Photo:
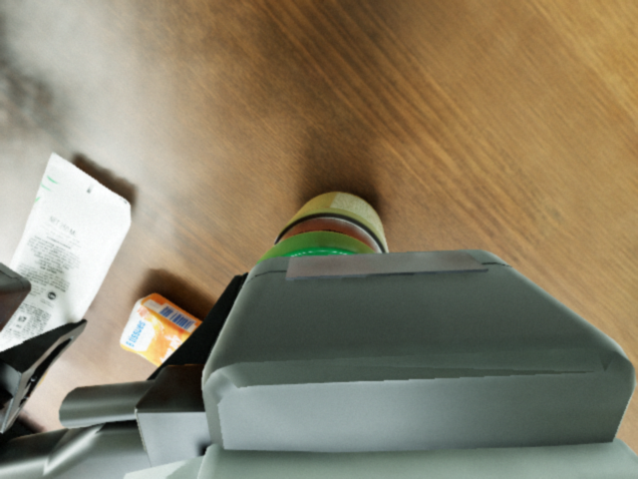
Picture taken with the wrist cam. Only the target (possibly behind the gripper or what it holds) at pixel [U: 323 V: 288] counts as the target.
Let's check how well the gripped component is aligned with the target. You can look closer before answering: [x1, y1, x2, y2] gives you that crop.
[220, 160, 490, 430]
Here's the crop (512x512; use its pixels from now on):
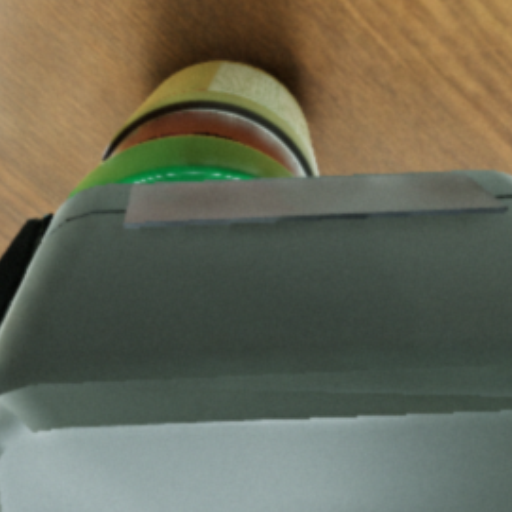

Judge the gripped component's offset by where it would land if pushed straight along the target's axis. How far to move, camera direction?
1 mm toward the camera.

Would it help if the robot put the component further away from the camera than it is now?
No

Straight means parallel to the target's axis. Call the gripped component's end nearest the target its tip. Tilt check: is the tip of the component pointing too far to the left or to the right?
left

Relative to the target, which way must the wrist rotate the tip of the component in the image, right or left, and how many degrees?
Right, 9 degrees

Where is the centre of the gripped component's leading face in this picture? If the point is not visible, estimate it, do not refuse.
(189, 266)

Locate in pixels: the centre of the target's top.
(195, 243)

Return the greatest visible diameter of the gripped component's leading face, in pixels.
279 px

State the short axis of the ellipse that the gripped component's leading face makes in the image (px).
244 px

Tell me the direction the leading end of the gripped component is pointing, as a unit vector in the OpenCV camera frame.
[-0.02, -0.34, 0.94]

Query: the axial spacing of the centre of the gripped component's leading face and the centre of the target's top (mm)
10 mm

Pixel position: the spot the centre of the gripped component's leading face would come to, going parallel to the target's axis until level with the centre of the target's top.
(194, 247)
